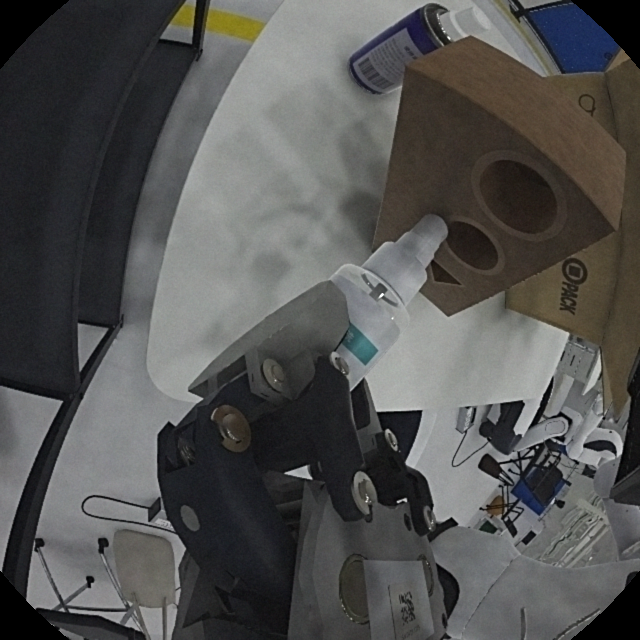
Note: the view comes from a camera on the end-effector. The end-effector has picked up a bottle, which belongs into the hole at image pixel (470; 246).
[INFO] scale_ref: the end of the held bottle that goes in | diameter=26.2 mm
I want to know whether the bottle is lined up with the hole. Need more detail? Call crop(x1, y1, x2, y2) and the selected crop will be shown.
crop(300, 160, 550, 410)
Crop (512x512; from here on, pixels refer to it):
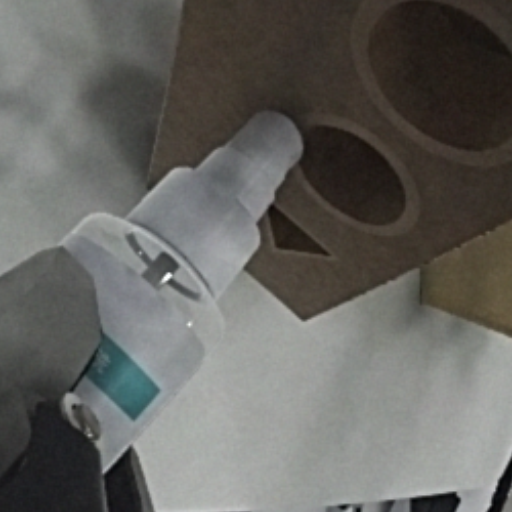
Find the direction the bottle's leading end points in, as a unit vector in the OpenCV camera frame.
[0.68, -0.74, 0.05]
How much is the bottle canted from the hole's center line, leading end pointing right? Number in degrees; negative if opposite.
0.8
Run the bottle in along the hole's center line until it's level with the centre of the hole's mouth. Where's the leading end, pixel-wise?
(285, 126)
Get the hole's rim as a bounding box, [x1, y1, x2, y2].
[295, 125, 405, 225]
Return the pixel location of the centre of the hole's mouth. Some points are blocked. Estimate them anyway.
(348, 177)
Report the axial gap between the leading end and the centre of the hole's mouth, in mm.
2.3
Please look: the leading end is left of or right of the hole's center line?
Left
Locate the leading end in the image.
(280, 132)
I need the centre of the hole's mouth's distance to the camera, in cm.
14.4 cm
